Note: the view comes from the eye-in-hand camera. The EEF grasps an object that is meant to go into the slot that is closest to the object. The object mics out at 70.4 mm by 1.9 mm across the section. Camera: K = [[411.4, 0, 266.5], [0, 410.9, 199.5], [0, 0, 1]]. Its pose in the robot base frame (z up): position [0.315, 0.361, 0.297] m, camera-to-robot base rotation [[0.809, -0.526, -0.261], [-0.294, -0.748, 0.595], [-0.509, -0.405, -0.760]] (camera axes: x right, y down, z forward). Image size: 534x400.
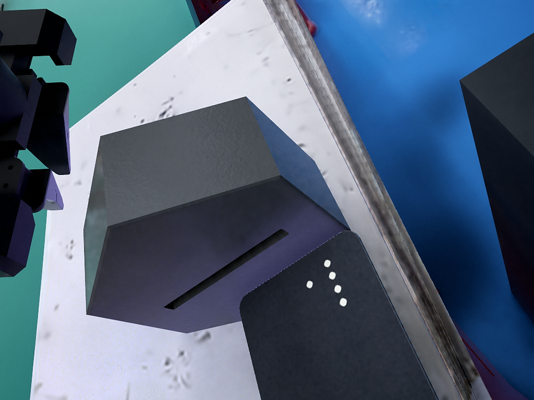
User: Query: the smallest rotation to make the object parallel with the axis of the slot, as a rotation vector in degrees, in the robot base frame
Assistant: [0, 0, 2]
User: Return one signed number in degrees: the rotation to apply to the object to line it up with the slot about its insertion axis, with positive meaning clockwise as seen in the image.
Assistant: 6
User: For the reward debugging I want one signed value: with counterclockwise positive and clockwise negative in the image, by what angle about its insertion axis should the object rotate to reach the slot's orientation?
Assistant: -6°
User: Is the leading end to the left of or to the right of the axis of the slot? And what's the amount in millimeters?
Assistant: 31.2 mm right
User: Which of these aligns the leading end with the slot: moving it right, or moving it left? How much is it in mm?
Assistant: 31.2 mm left
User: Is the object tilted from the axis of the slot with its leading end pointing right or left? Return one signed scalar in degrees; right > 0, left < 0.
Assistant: 2
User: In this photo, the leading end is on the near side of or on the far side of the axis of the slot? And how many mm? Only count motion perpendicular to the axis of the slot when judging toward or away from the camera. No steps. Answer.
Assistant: 7.1 mm to the near side
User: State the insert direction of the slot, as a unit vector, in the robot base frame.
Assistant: [0.00, 1.00, 0.00]
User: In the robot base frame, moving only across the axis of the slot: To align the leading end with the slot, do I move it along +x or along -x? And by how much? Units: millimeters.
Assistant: 31.3 mm -x
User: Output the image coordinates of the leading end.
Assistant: (291, 265)
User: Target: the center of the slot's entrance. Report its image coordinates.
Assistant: (223, 272)
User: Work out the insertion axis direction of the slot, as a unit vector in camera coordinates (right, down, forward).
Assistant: [-0.29, -0.75, 0.60]
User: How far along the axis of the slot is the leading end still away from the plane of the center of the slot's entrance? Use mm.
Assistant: 11.9 mm
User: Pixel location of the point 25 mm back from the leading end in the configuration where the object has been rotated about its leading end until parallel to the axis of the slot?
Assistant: (310, 315)
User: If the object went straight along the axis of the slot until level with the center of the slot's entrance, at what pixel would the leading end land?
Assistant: (282, 244)
